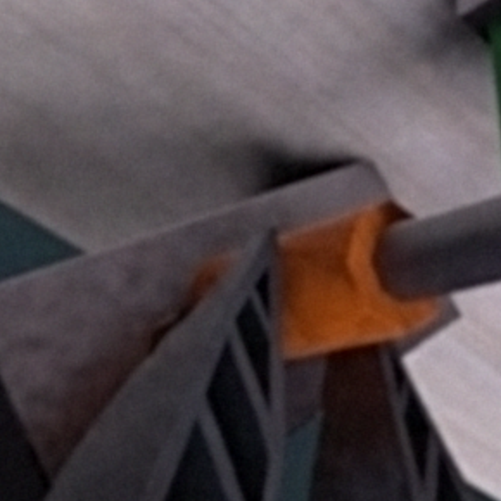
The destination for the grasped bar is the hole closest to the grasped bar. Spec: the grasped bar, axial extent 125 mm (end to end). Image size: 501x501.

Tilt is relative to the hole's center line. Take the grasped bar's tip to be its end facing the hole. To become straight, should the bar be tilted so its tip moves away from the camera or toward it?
It should be tilted so its tip moves toward the camera.

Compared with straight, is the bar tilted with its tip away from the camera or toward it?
It's tilted with its tip away from the camera.

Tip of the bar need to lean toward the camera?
Yes

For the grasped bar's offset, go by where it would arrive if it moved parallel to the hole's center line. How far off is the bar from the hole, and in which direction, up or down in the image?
5.0 mm up

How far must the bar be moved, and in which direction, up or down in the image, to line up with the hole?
5.0 mm down

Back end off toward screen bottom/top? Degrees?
Toward screen bottom, 10°

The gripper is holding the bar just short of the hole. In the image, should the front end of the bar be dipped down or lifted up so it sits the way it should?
down

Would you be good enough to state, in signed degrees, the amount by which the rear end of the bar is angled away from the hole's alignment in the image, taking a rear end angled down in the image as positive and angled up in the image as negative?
+10°

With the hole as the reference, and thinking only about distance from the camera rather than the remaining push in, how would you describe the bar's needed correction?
Closer to the camera

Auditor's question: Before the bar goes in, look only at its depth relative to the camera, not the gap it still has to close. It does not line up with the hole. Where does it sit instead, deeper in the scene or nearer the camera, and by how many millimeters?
Deeper in the scene, 9.1 mm

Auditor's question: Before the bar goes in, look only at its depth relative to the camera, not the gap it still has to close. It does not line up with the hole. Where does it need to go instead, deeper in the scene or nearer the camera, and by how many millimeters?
Nearer the camera, 9.1 mm
